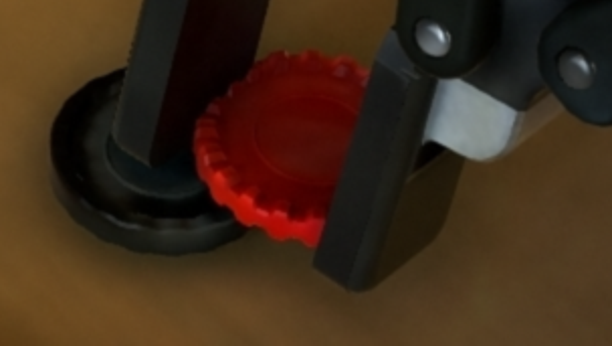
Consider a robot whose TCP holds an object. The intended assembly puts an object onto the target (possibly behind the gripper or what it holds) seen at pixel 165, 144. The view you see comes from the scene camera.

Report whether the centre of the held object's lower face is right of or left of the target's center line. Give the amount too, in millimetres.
19.9 mm right
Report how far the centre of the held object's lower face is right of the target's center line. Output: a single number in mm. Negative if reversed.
19.9
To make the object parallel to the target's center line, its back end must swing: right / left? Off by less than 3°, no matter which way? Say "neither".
neither
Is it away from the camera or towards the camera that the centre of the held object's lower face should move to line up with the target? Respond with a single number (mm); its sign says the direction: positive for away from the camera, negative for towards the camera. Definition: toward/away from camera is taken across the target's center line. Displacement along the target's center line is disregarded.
5.8
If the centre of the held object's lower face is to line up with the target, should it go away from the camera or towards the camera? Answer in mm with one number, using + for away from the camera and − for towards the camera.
5.8
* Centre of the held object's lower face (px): (310, 159)
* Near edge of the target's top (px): (150, 229)
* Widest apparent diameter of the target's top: 231 px
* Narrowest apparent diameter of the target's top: 167 px
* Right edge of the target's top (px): (280, 162)
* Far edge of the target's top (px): (179, 63)
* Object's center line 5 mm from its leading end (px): (315, 133)
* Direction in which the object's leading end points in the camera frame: [-0.07, 0.72, 0.69]
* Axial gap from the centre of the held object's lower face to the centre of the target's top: 7.5 mm
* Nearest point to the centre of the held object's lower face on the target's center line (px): (169, 106)
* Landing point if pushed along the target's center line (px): (303, 197)
